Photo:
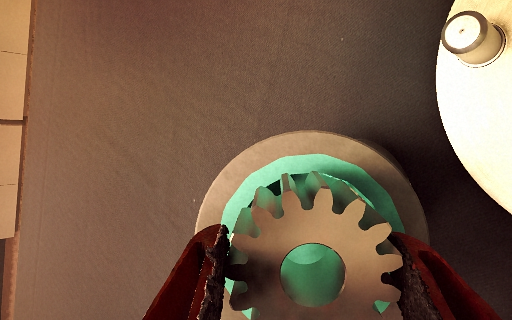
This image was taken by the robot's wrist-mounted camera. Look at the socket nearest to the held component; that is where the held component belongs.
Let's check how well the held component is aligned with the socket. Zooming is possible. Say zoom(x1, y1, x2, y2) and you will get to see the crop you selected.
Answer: zoom(150, 40, 430, 320)
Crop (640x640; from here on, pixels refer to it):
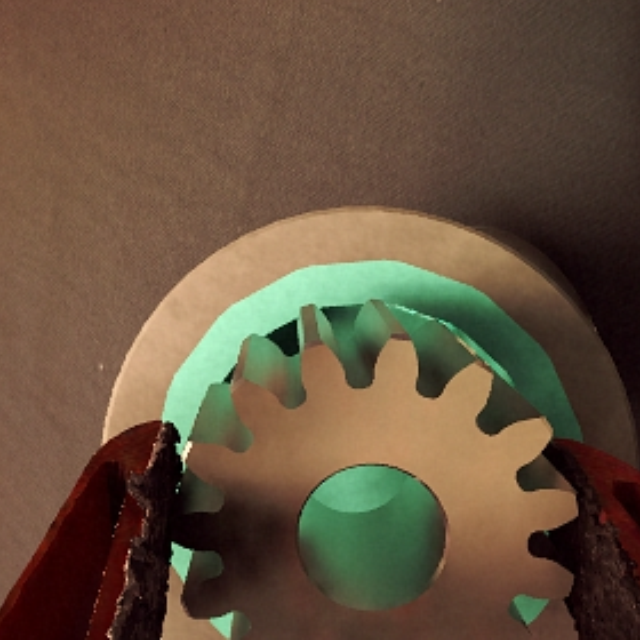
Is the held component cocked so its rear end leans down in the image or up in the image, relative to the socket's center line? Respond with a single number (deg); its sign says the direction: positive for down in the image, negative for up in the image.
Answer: 8
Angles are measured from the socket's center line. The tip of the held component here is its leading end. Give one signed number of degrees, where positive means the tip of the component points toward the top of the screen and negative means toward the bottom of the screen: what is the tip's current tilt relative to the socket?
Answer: 8
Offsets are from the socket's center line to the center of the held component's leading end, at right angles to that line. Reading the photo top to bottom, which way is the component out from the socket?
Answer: Toward the top
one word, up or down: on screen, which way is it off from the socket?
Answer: up
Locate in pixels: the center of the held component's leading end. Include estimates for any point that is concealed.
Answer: (352, 456)
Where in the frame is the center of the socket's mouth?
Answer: (365, 474)
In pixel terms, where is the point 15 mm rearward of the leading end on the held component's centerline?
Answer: (363, 499)
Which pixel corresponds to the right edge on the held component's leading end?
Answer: (516, 458)
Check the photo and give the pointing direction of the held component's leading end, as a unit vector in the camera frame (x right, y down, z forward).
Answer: [0.05, -0.11, 0.99]
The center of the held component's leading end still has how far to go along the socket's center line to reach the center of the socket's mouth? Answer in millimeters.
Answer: Can't tell exactly when looking along the axis: roughly 0 to 11 mm. A look from the side would settle it.
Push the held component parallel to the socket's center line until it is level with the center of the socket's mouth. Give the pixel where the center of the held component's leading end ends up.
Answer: (349, 447)
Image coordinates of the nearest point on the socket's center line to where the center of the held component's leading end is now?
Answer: (370, 485)
